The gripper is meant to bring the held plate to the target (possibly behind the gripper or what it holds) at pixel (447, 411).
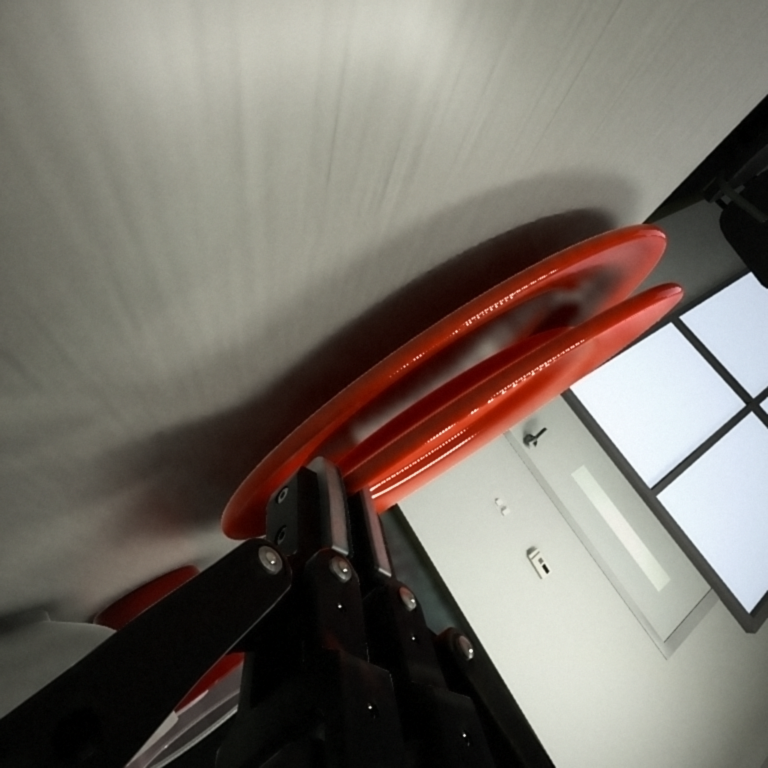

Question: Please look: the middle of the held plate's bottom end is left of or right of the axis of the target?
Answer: left
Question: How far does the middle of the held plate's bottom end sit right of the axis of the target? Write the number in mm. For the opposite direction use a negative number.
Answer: -9.4
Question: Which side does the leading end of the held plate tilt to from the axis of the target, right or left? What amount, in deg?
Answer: 0°
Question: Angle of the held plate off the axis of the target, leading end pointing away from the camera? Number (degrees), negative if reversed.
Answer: 0
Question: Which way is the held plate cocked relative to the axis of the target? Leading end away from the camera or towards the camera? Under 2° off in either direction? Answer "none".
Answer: none
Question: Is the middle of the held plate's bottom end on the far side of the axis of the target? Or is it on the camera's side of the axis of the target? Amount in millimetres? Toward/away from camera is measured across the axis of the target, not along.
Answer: Can't tell exactly from this view: somewhere between 13.0 mm to the camera's side and 4.0 mm to the far side. I'd look again from closer, or from another side.
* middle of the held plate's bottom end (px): [435, 422]
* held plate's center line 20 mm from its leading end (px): [455, 452]
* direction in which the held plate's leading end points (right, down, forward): [-0.53, -0.81, 0.26]
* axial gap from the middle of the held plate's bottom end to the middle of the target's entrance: 1.1 mm
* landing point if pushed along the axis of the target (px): [434, 420]
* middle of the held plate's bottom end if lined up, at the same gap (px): [449, 412]
